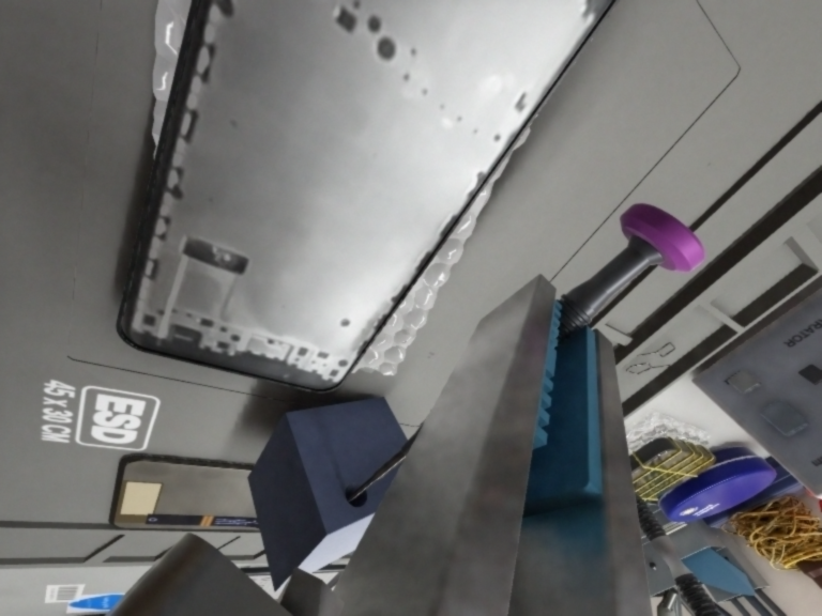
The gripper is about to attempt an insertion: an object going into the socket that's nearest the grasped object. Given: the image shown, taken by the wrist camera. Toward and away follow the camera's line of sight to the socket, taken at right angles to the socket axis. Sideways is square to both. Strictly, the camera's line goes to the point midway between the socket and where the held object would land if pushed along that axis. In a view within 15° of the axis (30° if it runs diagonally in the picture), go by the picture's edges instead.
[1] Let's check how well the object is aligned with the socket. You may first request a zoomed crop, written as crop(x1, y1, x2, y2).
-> crop(300, 430, 410, 540)
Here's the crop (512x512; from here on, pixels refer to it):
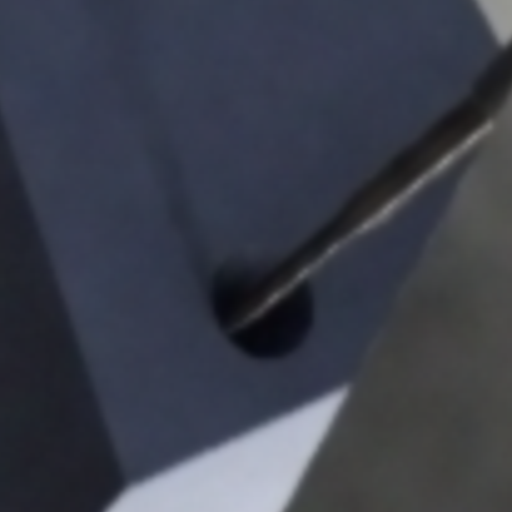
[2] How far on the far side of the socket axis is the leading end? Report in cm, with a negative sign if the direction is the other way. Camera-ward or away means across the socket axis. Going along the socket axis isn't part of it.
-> -0.4
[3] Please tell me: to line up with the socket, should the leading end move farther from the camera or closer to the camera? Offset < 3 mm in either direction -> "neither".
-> farther
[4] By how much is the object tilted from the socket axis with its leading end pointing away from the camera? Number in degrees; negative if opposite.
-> -11
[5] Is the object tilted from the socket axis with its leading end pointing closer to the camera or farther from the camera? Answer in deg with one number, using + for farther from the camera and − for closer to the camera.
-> -11
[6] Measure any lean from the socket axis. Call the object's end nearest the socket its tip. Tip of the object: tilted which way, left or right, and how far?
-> 7° to the left
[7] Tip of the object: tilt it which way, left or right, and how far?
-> 7° to the right
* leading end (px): (224, 327)
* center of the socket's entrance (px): (263, 300)
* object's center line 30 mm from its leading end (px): (492, 101)
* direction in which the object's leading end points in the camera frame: [-0.66, 0.68, 0.30]
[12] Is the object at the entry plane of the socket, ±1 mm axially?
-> yes
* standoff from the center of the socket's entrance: 0.0 cm
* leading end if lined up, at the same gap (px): (264, 298)
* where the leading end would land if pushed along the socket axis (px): (223, 329)
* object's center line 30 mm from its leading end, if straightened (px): (419, 105)
